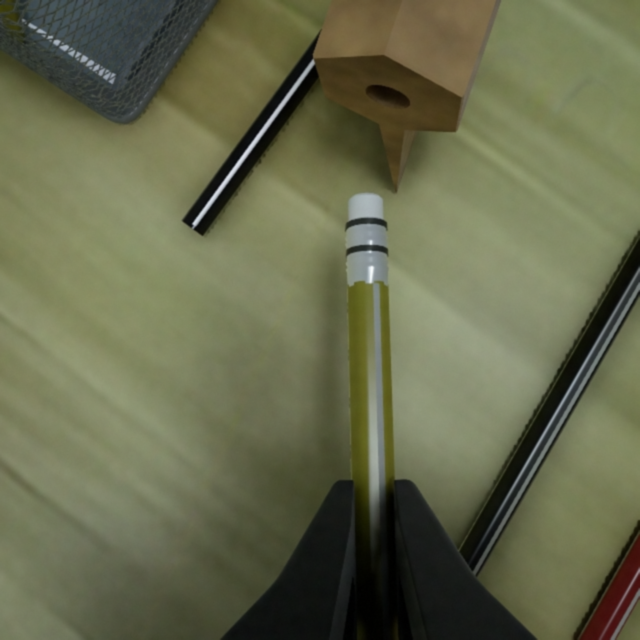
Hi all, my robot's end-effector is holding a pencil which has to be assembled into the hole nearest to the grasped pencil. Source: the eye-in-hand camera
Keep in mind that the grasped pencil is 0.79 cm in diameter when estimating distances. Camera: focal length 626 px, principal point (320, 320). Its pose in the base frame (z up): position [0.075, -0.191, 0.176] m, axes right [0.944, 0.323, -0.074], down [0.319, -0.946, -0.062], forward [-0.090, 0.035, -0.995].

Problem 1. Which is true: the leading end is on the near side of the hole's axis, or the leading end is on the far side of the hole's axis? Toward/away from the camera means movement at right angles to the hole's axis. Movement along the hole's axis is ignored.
far side
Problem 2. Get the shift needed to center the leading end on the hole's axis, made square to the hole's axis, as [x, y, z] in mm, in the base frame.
[-1.7, 0.0, 4.9]
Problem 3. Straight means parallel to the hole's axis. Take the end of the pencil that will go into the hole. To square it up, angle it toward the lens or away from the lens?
Toward the lens
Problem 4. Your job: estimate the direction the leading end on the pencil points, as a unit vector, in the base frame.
[-0.34, 0.93, -0.12]
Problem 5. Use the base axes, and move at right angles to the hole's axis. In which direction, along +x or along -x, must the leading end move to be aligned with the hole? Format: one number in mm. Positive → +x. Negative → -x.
-1.7
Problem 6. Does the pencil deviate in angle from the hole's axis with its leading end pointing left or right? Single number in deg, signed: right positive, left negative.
-19
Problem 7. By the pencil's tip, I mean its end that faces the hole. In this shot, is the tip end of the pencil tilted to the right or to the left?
It's tilted to the left.
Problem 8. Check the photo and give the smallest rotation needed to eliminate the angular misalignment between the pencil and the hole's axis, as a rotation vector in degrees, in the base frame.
[7, 0, -20]
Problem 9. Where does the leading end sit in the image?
(365, 198)
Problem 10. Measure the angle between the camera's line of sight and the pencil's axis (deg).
69
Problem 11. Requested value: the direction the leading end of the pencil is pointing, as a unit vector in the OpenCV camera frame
[-0.01, -0.98, 0.18]
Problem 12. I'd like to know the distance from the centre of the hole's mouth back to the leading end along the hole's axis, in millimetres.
17.8
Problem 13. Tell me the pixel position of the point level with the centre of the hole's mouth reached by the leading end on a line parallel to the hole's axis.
(395, 110)
